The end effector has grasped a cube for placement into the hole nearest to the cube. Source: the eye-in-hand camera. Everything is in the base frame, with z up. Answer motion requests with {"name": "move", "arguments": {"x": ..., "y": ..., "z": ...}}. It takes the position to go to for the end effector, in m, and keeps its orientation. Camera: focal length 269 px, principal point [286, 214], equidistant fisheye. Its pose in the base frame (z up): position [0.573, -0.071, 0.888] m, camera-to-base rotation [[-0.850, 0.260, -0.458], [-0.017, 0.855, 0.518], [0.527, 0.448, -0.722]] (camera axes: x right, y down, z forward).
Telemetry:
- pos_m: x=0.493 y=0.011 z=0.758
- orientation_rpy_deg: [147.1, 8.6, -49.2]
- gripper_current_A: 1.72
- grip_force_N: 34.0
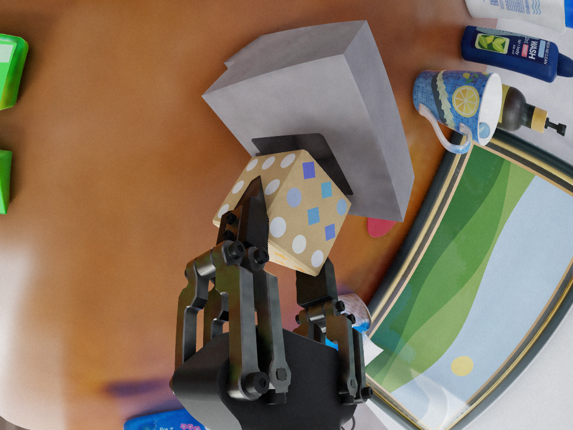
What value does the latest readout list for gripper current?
1.72 A
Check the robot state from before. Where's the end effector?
x=0.493 y=0.011 z=0.758
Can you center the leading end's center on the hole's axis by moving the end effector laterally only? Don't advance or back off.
{"name": "move", "arguments": {"x": 0.496, "y": 0.003, "z": 0.762}}
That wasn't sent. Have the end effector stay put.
{"name": "move", "arguments": {"x": 0.493, "y": 0.011, "z": 0.758}}
